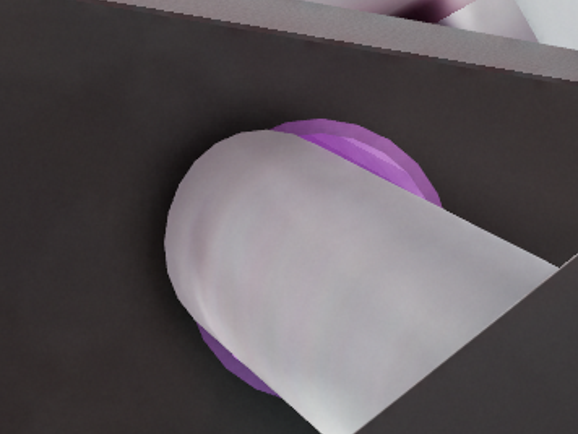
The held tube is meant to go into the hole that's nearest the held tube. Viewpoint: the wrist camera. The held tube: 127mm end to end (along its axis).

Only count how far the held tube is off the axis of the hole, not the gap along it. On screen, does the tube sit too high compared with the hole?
Yes
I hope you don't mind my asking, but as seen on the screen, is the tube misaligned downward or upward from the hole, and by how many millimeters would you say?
Upward, 4.1 mm
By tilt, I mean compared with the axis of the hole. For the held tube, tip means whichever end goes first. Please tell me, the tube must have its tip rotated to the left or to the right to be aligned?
To the right.
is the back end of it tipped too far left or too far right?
right
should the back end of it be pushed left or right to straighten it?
left
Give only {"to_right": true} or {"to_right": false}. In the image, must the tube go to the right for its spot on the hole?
{"to_right": true}
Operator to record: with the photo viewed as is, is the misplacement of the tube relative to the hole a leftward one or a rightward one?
Leftward
